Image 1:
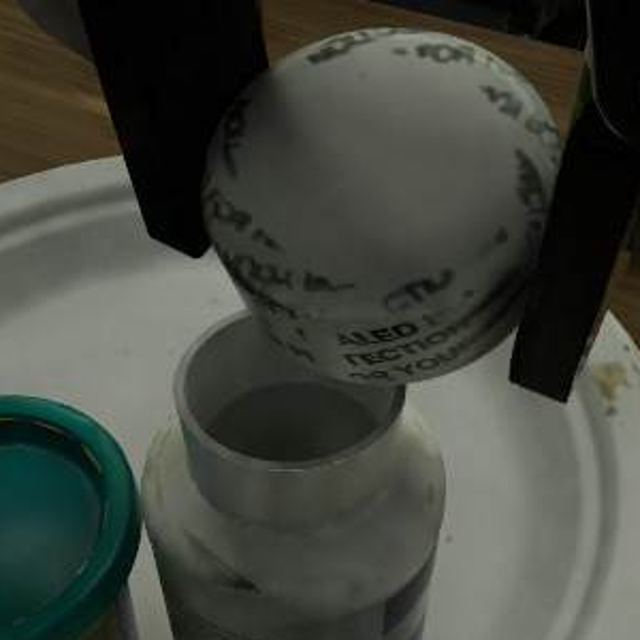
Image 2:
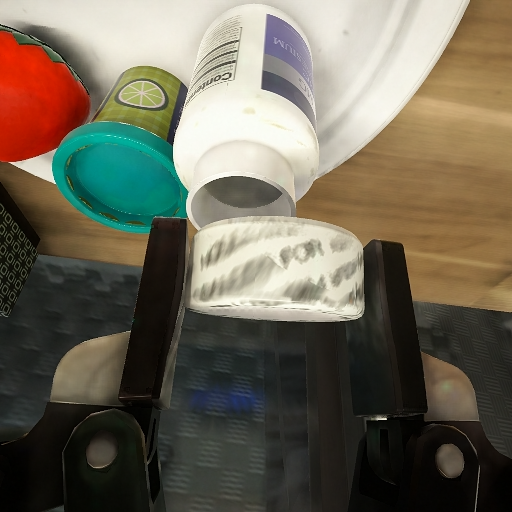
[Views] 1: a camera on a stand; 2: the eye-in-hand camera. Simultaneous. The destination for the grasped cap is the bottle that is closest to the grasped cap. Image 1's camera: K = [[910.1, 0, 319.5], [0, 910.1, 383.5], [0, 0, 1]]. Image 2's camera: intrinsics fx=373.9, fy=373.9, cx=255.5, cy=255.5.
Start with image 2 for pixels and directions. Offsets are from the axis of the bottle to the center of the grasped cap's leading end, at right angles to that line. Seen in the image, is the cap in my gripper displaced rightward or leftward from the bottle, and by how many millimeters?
Rightward, 9.6 mm
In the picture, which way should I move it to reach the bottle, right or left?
left
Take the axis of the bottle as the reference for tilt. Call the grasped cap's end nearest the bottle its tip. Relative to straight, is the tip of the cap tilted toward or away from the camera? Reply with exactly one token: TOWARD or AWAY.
TOWARD
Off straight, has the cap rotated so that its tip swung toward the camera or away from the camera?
Toward the camera
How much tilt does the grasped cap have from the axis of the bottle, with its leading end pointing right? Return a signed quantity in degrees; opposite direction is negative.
0
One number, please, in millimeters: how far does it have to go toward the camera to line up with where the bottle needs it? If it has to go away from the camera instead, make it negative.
-10.4 mm
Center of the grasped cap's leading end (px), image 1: [390, 247]
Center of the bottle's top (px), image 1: [290, 378]
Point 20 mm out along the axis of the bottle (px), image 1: [286, 260]
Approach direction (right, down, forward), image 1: [0.00, 0.69, 0.73]
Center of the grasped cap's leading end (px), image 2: [277, 241]
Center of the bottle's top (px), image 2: [240, 214]
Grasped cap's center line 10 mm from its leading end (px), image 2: [274, 283]
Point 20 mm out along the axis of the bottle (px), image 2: [235, 273]
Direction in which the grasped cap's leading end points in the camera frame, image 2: [0.06, -0.97, 0.24]
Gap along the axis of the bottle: 17.1 mm
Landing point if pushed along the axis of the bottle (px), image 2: [277, 189]
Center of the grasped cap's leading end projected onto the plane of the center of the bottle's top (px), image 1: [383, 346]
